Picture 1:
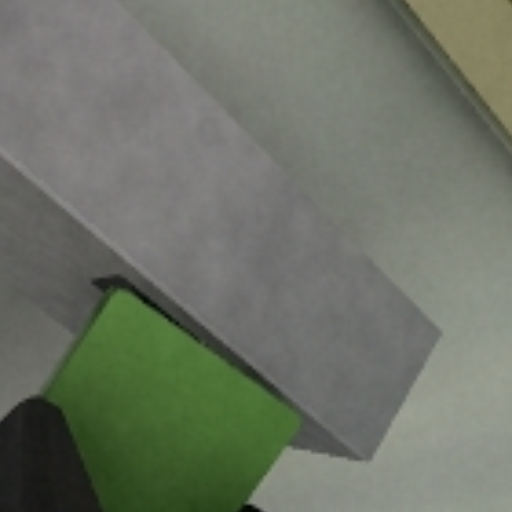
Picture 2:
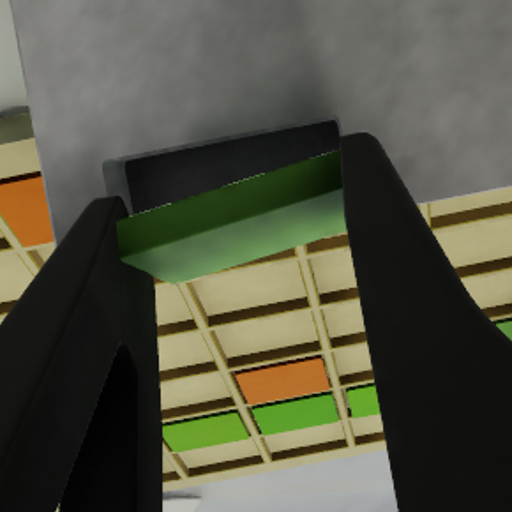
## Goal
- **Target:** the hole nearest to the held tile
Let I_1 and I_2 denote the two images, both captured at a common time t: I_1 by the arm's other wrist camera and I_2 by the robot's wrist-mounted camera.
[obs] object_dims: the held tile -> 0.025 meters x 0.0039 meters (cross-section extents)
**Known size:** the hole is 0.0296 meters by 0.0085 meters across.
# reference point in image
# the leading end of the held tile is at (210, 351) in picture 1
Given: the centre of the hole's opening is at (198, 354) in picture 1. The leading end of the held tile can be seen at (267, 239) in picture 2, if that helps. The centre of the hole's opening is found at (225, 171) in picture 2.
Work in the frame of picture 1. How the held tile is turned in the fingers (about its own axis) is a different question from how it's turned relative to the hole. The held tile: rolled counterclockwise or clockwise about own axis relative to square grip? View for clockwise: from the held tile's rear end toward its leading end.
counterclockwise
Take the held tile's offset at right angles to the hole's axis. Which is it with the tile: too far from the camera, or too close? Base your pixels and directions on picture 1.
Too close to the camera, 9.5 mm.
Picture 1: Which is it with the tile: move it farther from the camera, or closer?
Move it farther from the camera, 9.5 mm.
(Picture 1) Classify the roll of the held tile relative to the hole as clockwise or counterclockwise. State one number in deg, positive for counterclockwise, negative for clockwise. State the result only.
7
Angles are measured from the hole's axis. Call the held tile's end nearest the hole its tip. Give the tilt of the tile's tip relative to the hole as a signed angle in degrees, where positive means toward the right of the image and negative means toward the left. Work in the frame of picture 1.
+3°
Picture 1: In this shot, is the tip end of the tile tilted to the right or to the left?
It's tilted to the right.
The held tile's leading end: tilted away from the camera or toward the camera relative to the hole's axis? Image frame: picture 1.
toward
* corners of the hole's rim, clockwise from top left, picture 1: (87, 280), (120, 274), (303, 426), (260, 419)
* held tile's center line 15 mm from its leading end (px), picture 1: (129, 470)
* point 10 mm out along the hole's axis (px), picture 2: (217, 172)
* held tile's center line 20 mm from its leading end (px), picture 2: (238, 212)
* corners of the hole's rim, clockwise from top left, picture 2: (100, 160), (338, 114), (351, 182), (113, 229)
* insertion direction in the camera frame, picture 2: [0.05, 0.03, 1.00]
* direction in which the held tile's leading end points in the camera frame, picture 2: [0.14, 0.24, 0.96]
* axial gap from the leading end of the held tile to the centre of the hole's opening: 1.9 mm
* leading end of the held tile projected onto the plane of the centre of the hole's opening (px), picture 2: (267, 238)
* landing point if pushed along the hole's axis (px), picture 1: (220, 336)
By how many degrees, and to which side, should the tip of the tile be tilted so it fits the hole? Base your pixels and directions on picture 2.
5° to the left
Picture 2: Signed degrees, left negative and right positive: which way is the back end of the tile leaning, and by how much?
-5°
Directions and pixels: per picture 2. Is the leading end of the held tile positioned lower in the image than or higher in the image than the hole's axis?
lower
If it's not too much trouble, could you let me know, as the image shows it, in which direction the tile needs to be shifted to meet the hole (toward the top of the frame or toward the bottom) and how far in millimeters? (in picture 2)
Toward the top of the frame, 8.1 mm
